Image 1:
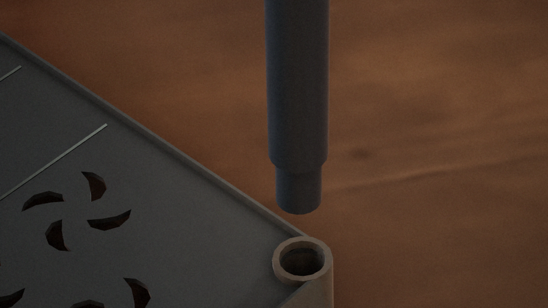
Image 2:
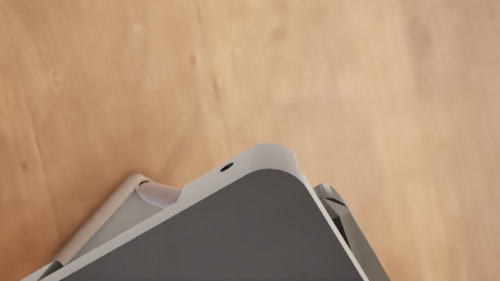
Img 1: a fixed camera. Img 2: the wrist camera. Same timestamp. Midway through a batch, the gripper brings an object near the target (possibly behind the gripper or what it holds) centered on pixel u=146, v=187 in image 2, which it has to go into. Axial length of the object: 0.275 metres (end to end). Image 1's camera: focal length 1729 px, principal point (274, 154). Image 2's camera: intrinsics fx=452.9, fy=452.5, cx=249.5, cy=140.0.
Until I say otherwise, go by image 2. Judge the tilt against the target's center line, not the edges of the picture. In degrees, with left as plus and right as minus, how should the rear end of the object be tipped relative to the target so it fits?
+2°

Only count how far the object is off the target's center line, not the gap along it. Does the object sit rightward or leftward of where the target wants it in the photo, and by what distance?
Leftward, 4 mm

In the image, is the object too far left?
Yes
